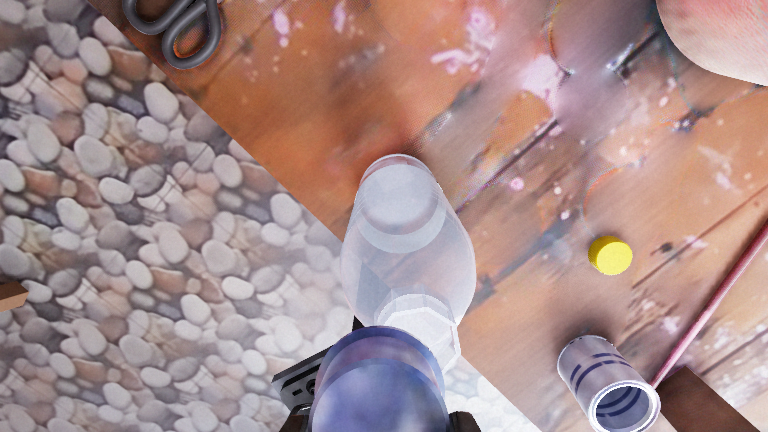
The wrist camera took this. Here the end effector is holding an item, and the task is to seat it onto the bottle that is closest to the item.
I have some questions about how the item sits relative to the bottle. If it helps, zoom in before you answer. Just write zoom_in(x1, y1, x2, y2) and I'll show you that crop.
zoom_in(220, 172, 480, 432)
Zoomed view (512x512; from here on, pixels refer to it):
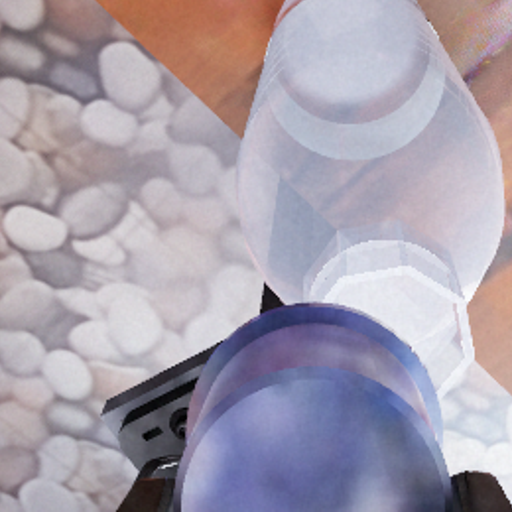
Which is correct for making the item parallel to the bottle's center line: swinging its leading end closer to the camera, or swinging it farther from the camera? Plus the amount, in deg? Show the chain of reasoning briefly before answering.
If it were straight, the item would be seen about 39° from end-on
It's seen about 24° from end-on
Its tail end leans 39 - 24 = 15° closer to the camera, so its leading end points farther from the camera
Answer: Closer, 15 deg
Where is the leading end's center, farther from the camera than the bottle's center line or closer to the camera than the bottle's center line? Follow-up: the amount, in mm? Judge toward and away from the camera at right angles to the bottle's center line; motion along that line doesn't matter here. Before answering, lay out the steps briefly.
Leading end at [314, 427], bottle at [389, 343]
Gap along the axis ≈ 21.6 mm
Pushed straight on, it lands at [316, 333]
Its miss has a component of 13.4 px closer to the camera
Scale that way ≈ 5.59 px/mm
Offset = 13.4 / 5.59 = 2.4 mm
Answer: Closer, 2.4 mm
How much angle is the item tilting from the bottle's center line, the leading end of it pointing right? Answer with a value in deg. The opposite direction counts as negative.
-1
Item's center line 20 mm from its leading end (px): [312, 510]
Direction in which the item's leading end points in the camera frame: [0.00, -0.02, 1.00]
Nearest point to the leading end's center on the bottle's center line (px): [401, 438]
